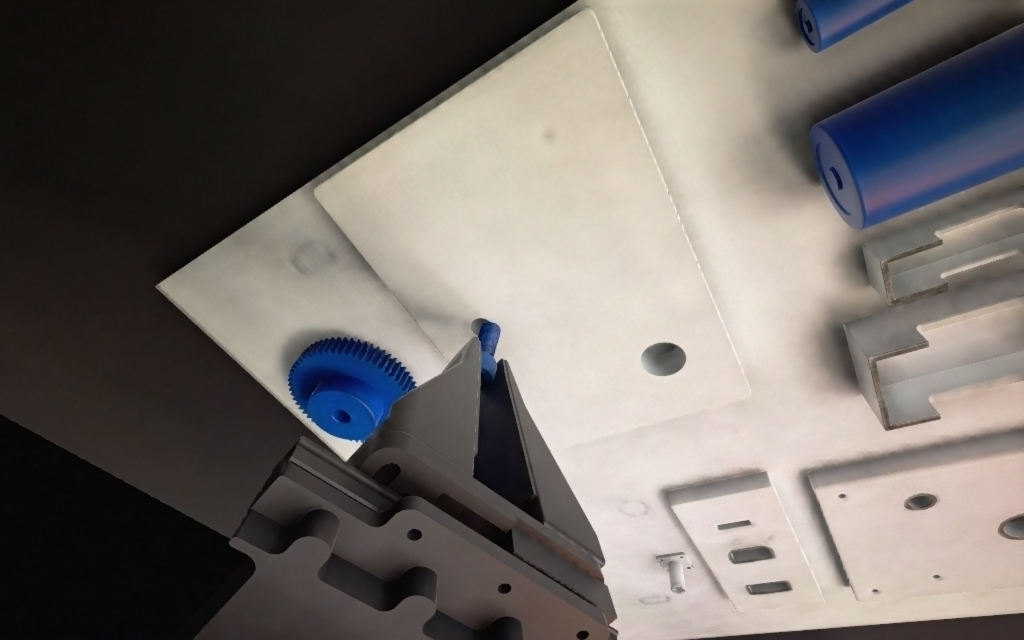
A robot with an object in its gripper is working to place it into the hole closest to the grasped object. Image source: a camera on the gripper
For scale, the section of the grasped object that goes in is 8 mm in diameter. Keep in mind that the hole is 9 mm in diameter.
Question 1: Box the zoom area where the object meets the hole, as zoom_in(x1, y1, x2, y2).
zoom_in(430, 270, 530, 370)
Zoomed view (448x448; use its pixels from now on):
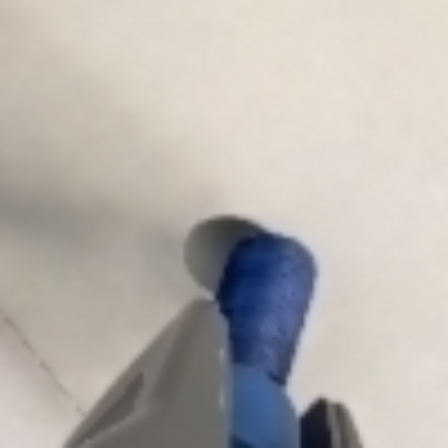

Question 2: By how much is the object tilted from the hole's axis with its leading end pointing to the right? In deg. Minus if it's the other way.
0

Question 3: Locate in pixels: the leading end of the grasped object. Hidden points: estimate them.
x=272, y=268

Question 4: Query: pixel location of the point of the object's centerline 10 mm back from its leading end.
x=250, y=339

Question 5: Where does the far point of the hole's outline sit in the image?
x=220, y=297

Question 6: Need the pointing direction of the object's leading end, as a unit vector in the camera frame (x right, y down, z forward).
[0.16, -0.59, 0.79]

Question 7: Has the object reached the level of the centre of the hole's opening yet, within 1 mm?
yes

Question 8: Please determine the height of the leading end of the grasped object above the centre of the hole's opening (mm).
0

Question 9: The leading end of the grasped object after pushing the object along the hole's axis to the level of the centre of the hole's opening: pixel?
x=273, y=267

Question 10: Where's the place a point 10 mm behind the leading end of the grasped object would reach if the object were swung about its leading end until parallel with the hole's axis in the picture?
x=251, y=337
